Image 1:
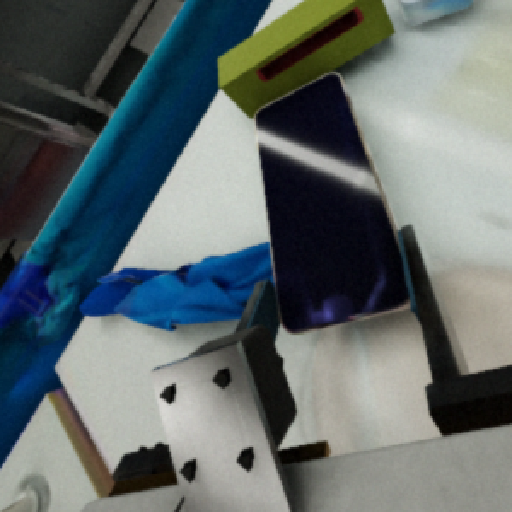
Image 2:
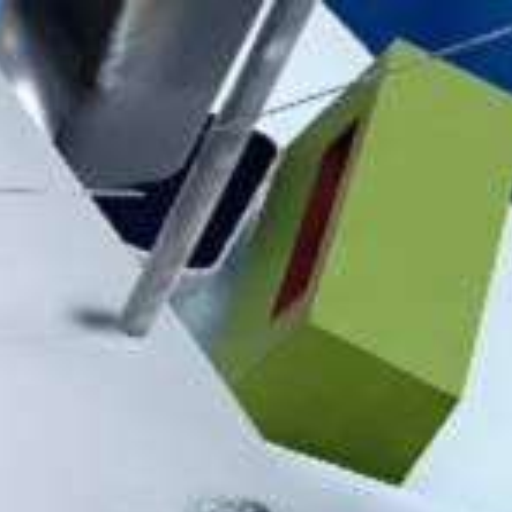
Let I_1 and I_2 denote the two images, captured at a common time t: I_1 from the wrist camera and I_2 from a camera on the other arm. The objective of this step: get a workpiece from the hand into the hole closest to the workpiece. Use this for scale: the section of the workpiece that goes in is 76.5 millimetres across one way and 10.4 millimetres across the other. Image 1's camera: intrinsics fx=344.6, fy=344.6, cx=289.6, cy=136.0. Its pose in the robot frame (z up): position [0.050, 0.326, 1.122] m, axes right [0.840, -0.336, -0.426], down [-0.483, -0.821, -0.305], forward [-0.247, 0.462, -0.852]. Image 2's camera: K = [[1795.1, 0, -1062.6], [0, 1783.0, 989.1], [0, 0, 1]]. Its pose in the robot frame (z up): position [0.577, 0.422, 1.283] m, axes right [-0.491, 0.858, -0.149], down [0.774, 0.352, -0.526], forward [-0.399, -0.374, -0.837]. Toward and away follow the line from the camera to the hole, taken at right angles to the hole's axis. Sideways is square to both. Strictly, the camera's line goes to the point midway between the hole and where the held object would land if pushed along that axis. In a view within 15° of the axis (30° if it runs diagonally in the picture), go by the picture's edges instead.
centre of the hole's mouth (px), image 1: [308, 46]
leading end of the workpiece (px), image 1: [296, 93]
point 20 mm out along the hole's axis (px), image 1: [314, 61]
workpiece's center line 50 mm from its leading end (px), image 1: [308, 146]
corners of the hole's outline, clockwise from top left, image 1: [258, 69], [353, 9], [360, 22], [267, 80]
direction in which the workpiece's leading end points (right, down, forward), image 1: [-0.16, -0.81, 0.57]
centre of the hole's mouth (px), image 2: [316, 217]
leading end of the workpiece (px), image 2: [243, 224]
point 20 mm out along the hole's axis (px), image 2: [248, 183]
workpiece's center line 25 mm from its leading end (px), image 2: [159, 190]
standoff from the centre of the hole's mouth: 4 mm
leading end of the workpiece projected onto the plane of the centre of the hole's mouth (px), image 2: [257, 231]
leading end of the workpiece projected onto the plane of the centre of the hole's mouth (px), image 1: [294, 90]
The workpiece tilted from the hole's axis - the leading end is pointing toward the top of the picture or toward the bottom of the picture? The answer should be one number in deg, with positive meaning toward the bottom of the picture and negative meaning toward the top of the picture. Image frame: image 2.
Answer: -4
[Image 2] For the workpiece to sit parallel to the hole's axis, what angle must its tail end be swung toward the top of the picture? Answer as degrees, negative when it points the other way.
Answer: +4
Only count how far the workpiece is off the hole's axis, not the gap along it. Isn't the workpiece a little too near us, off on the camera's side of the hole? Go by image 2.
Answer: No
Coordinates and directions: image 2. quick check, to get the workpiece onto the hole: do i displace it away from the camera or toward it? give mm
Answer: toward the camera, 37 mm
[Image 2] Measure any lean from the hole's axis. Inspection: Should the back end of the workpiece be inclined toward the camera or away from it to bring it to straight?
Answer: The back end should be inclined 10° toward the camera.
